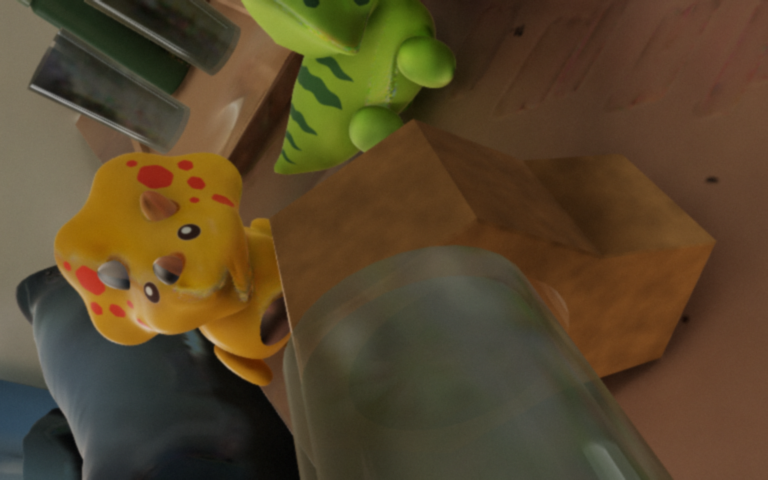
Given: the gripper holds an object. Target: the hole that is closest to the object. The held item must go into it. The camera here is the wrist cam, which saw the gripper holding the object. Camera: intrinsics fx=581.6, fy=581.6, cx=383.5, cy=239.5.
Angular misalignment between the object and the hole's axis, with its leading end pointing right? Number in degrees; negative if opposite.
-1

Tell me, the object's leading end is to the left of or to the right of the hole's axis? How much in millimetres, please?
left, 9.6 mm

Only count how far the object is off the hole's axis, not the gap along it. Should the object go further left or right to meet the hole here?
right

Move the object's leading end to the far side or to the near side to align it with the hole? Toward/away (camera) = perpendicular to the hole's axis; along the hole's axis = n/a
far side

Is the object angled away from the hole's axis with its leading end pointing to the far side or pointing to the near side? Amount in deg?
near side, 1 degree
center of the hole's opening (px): (462, 361)
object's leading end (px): (412, 345)
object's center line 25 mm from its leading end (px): (453, 440)
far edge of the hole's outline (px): (483, 414)
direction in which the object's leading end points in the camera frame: [-0.28, -0.63, 0.72]
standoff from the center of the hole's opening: 8.9 mm
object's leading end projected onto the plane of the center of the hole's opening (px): (401, 317)
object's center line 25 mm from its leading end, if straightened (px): (451, 440)
